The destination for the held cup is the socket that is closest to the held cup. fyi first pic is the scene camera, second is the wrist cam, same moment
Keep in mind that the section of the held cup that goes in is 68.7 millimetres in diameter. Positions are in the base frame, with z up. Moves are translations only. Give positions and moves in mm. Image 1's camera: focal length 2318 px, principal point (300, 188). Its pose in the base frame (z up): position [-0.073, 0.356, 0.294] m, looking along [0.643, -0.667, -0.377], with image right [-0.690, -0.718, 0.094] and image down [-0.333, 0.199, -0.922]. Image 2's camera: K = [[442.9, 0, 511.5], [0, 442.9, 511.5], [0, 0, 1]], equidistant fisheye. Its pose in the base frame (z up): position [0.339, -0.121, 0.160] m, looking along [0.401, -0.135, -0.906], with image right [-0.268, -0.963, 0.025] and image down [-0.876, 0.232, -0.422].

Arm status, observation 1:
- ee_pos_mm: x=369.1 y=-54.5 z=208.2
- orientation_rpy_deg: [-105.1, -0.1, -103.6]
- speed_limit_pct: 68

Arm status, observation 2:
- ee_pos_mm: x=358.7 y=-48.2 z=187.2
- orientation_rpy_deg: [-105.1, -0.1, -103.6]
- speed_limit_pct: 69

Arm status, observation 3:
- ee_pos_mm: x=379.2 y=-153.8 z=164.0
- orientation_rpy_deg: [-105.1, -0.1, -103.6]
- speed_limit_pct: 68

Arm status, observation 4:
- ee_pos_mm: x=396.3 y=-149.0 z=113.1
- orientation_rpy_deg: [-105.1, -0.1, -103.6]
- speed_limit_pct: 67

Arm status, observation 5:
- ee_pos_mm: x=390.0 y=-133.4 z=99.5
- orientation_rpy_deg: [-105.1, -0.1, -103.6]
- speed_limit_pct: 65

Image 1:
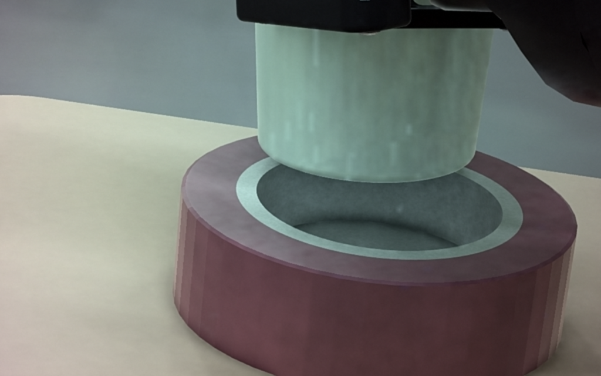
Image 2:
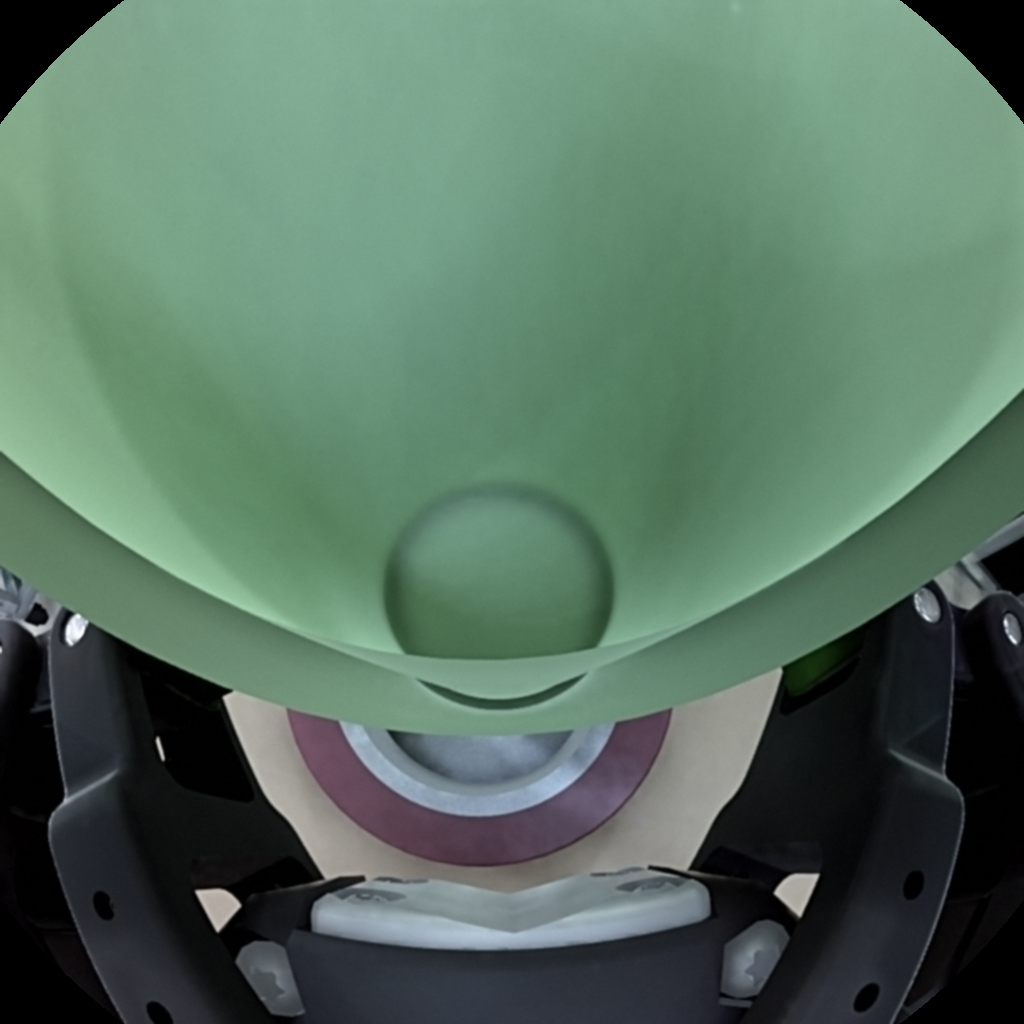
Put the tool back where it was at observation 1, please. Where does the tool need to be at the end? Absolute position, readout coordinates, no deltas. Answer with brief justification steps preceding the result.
Now at x=390.0 y=-133.4 z=99.5
Move by x=-20.9 y=78.9 z=108.7
x: 390.0 - 20.9 = 369.1
y: -133.4 + 78.9 = -54.5
z: 99.5 + 108.7 = 208.2
Answer: x=369.1 y=-54.5 z=208.2

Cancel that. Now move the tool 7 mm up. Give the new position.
x=390.0 y=-133.4 z=106.5

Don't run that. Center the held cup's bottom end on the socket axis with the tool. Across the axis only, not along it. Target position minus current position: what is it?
x=-18.5 y=11.9 z=0.0
